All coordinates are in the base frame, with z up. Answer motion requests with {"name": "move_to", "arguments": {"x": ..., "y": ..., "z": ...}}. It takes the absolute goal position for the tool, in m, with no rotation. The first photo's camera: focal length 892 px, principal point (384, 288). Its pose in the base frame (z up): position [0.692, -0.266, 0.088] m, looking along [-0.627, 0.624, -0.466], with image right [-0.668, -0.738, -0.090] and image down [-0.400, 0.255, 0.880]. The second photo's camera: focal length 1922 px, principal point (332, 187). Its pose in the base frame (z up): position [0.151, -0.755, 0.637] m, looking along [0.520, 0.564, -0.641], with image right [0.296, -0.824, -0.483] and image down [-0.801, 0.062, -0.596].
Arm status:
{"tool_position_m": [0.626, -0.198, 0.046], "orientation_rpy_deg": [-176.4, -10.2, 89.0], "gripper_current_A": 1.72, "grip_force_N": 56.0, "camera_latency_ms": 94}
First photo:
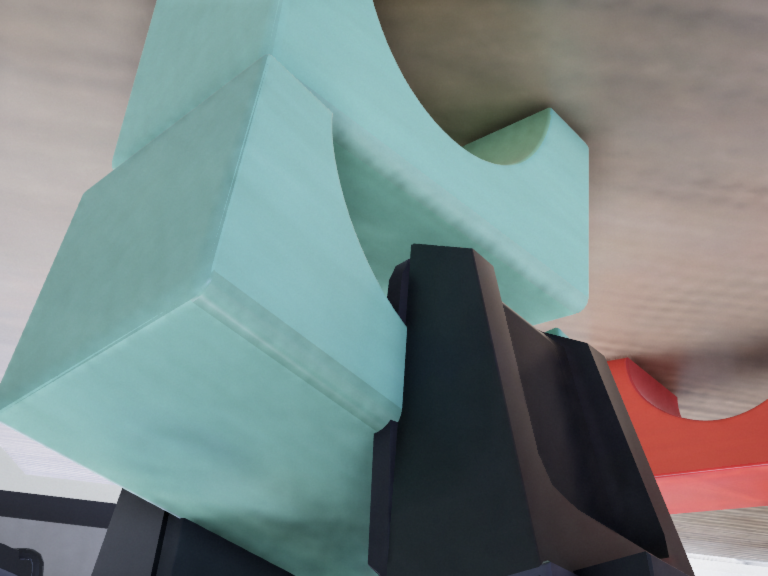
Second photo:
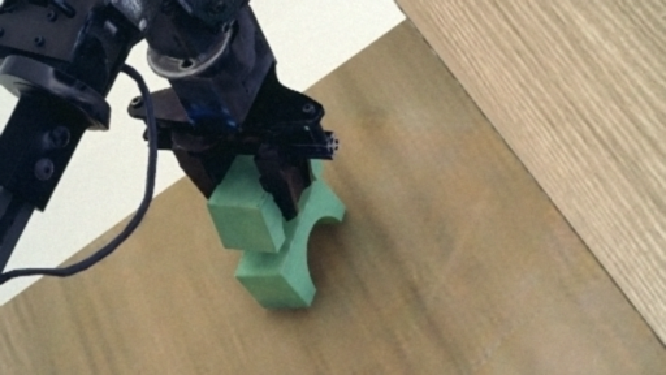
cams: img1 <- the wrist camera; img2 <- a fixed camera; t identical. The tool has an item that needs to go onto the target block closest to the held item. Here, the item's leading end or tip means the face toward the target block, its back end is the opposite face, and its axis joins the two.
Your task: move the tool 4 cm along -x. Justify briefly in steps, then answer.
Now at [0.626, -0.198, 0.046]
Move by [-0.040, 0.000, 0.000]
x: 0.626 - 0.040 = 0.586
y: -0.198 + 0.000 = -0.198
z: 0.046 + 0.000 = 0.046
Final answer: {"name": "move_to", "arguments": {"x": 0.586, "y": -0.198, "z": 0.046}}
